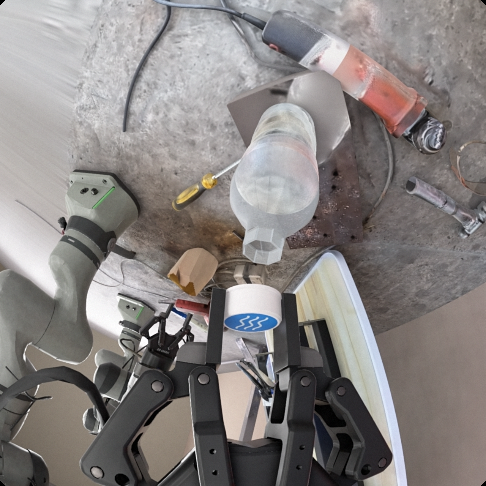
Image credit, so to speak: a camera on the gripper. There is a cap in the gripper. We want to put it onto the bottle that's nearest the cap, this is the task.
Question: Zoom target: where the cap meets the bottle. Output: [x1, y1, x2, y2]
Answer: [190, 210, 330, 350]
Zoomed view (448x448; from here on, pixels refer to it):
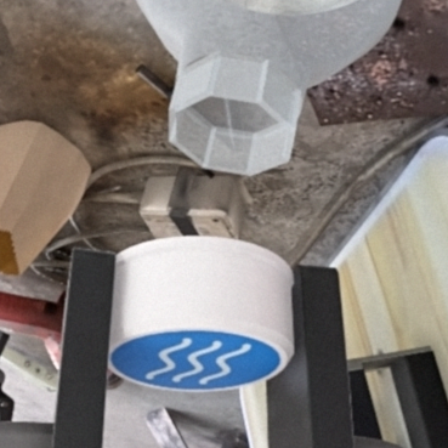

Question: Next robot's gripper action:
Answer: Tilt the cap's back end 11° to the left, pivoting on its leading end. Move the cap 3.2 mm further from the camera. Then guide it straight on.
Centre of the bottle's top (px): (230, 135)
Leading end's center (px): (197, 284)
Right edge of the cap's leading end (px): (291, 287)
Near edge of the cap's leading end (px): (207, 236)
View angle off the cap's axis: 63°
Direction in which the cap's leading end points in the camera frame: [0.03, -0.76, 0.65]
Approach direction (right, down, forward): [0.21, -0.75, 0.63]

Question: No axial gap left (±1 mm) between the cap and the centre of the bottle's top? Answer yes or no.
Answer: No
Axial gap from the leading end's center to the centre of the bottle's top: 34.3 mm
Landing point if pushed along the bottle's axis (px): (231, 125)
